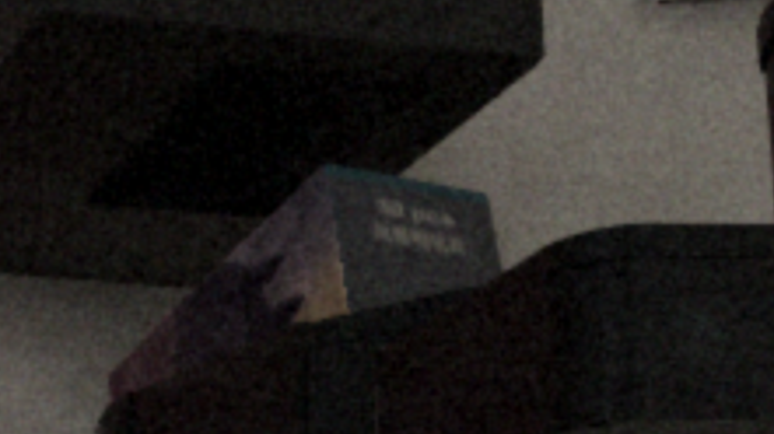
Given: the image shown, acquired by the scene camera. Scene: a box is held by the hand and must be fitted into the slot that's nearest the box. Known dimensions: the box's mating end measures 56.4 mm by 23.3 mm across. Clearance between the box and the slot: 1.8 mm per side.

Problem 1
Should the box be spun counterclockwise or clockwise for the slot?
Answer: Counterclockwise
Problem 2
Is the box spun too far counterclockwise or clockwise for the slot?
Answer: Clockwise
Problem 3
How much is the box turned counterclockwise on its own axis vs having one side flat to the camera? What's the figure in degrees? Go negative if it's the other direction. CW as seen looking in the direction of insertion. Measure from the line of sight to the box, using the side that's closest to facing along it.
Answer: -34
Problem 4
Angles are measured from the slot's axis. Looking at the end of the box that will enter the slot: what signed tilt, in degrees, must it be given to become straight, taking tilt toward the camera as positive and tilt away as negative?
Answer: 13°
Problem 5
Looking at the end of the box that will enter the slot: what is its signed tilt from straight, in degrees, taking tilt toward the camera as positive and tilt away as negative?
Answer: -13°
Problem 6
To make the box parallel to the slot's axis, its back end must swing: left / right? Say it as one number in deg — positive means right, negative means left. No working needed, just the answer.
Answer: -6
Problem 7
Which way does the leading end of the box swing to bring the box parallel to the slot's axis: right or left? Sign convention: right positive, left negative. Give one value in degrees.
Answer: 6
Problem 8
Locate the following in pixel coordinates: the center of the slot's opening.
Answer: [247, 147]
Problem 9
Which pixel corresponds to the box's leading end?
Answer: [289, 284]
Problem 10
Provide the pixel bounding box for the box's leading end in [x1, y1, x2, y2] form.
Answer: [104, 157, 490, 395]
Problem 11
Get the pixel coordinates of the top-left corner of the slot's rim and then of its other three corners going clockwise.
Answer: [216, 64], [432, 84], [274, 218], [84, 202]
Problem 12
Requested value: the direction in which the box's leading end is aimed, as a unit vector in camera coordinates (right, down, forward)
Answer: [-0.07, -0.82, 0.57]
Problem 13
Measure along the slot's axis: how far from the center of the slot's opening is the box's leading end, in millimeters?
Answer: 18 mm
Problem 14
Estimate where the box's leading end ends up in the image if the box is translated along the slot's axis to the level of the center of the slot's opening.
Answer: [286, 147]
